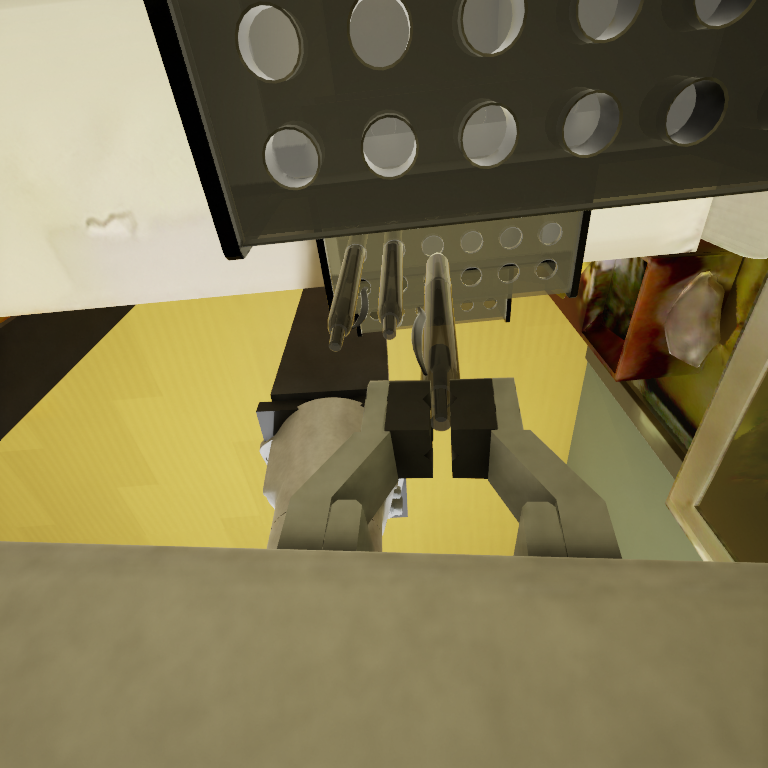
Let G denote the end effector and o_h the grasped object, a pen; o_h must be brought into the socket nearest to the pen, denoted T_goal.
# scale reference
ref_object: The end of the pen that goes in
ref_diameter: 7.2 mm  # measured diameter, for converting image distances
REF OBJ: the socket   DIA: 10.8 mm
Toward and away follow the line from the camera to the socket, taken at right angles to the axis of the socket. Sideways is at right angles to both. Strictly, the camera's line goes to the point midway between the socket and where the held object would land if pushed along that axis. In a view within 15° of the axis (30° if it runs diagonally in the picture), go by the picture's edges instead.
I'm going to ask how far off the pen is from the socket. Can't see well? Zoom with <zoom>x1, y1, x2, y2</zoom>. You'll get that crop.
<zoom>390, 210, 490, 310</zoom>
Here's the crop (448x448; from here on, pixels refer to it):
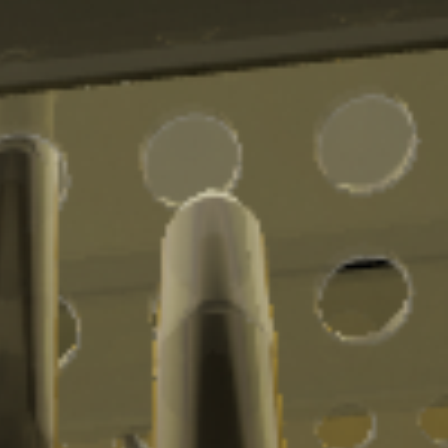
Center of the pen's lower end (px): (211, 205)
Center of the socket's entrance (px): (192, 164)
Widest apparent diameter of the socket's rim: 96 px
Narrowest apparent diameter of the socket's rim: 88 px
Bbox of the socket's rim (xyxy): [146, 118, 239, 210]
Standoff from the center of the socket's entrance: 16.4 mm
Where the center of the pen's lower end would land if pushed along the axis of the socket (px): (195, 157)
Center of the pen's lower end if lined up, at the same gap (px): (209, 212)
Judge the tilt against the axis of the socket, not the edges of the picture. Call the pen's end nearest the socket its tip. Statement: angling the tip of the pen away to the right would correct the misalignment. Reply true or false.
false
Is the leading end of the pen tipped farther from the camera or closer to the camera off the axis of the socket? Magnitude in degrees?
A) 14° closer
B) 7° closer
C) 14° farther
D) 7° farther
D
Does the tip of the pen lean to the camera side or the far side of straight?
It leans to the far side, by 7°.
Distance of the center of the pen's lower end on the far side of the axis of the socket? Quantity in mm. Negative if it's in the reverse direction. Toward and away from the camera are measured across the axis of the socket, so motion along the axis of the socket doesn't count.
-0.7
